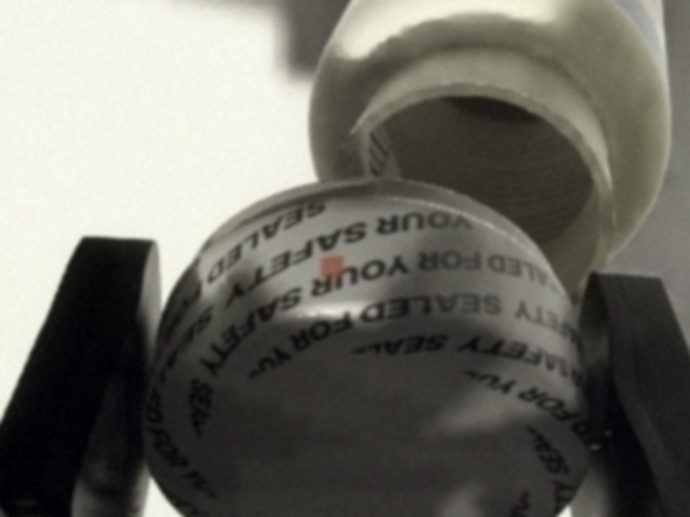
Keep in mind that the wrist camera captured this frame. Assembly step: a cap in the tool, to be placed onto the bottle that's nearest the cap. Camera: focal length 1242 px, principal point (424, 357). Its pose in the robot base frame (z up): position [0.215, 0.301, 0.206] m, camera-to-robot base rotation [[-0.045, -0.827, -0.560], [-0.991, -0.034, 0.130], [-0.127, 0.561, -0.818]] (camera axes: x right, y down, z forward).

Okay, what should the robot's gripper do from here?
Tilt the cap's rear end 10 degrees to the left and 12 degrees nearer to the camera, pivoting on its leading end. Move the cap 7 mm to the right. Then push it straight on.
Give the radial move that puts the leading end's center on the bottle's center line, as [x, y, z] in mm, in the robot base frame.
[-1.5, -7.0, 0.0]
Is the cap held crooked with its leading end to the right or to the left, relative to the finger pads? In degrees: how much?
0 degrees
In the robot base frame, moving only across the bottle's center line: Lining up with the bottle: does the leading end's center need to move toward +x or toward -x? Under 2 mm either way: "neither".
neither
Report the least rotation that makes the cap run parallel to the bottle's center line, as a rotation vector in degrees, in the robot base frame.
[-7, 14, 0]
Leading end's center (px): (372, 321)
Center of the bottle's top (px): (468, 221)
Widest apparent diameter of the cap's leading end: 382 px
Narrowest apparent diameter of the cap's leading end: 263 px
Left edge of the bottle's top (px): (326, 185)
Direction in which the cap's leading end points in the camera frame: [0.00, -0.75, 0.66]
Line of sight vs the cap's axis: 47 degrees
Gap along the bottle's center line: 24 mm
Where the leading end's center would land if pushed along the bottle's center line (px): (406, 208)
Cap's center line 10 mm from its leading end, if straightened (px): (354, 380)
